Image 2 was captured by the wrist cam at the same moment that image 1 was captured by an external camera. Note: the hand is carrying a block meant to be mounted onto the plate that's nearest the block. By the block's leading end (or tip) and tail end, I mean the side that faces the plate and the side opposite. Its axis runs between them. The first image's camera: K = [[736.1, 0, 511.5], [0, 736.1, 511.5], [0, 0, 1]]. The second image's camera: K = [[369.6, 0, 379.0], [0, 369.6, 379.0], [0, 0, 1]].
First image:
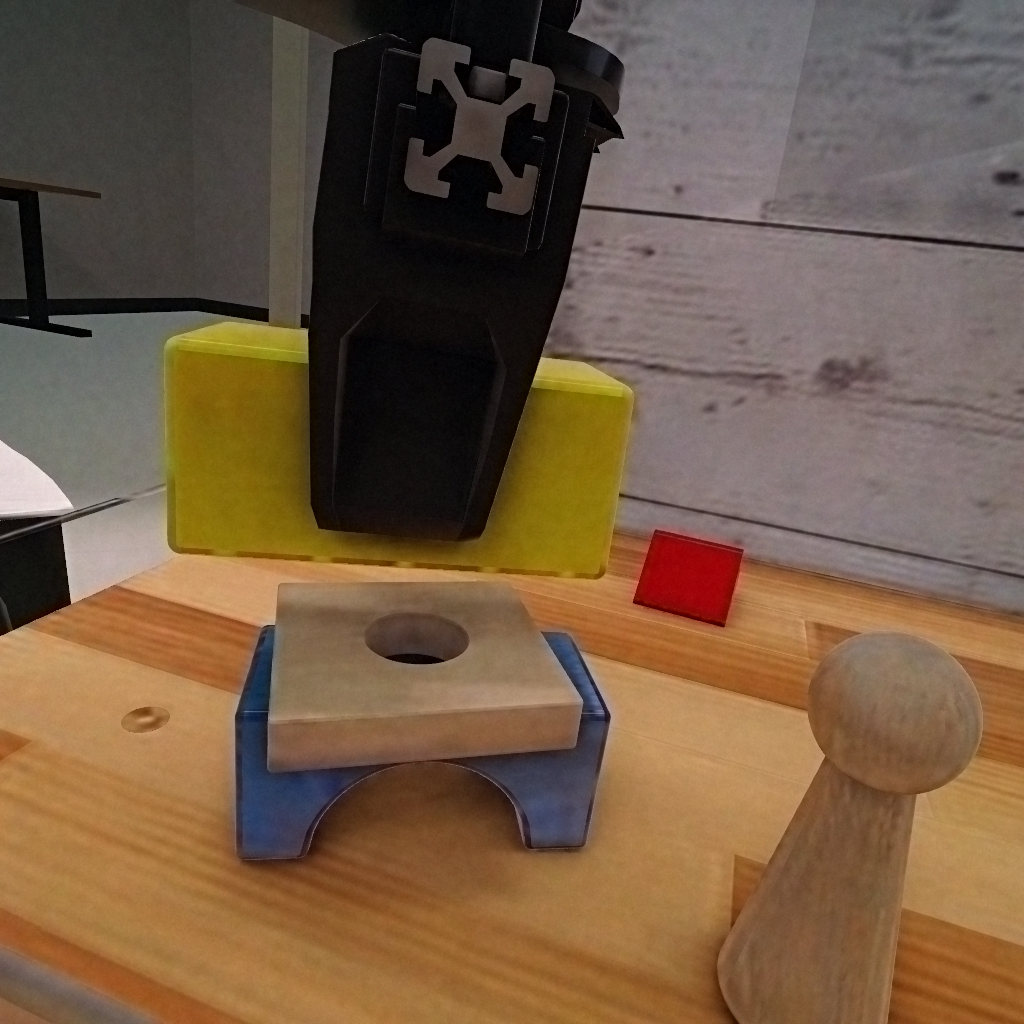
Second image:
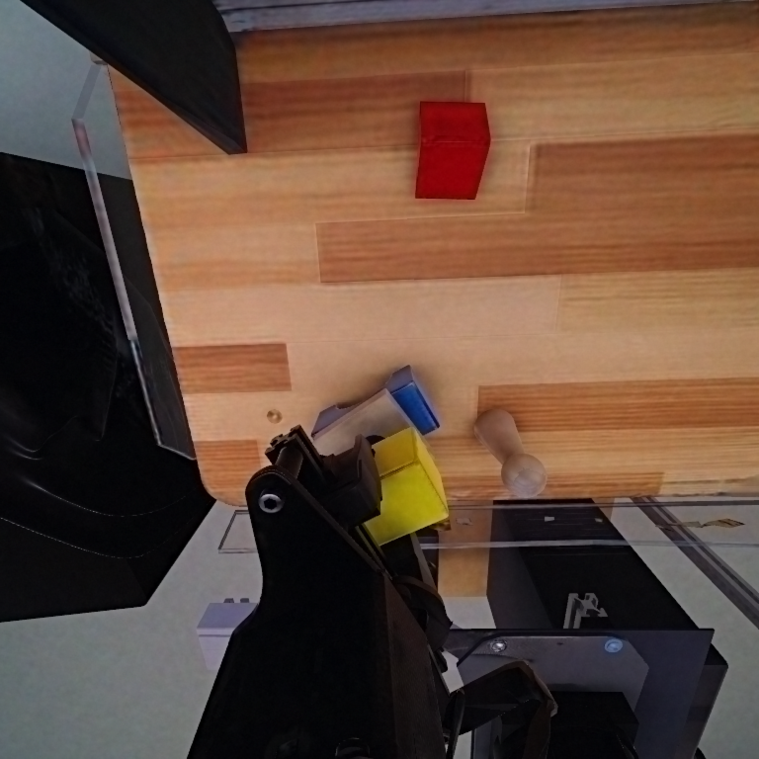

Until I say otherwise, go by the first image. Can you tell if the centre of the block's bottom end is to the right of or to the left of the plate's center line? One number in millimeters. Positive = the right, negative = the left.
-3.8
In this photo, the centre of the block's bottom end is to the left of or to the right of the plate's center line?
Left
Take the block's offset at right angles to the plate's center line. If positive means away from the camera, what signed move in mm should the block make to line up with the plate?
+1.7 mm
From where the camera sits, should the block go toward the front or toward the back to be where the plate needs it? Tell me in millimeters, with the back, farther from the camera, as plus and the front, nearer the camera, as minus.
+1.7 mm
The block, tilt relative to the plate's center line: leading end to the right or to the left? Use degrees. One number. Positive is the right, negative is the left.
-1
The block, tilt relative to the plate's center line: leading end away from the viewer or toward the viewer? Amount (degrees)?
Toward, 1°
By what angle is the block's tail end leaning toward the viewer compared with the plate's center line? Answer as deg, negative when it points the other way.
-1
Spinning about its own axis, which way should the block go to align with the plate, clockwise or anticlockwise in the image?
It should go anticlockwise.
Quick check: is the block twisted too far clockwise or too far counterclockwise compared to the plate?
clockwise
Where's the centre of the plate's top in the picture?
[414, 635]
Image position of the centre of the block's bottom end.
[398, 536]
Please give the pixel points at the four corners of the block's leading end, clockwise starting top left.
[217, 494], [568, 521], [607, 584], [164, 556]
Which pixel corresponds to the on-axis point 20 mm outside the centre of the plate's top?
[423, 523]
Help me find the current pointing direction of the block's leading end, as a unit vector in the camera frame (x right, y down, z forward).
[-0.12, 0.95, 0.30]
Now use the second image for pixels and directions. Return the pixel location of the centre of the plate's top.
[374, 451]
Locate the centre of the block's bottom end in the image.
[366, 478]
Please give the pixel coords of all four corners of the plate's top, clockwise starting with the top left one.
[310, 443], [385, 392], [436, 459], [363, 503]
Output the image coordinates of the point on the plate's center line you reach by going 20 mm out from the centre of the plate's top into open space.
[372, 474]
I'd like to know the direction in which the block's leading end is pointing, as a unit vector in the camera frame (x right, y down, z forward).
[0.02, -0.30, 0.95]
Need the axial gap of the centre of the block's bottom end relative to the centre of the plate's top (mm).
18.1 mm
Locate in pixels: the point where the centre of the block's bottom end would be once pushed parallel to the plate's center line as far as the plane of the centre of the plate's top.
[368, 457]
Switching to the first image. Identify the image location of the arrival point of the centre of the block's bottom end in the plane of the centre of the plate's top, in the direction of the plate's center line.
[391, 638]
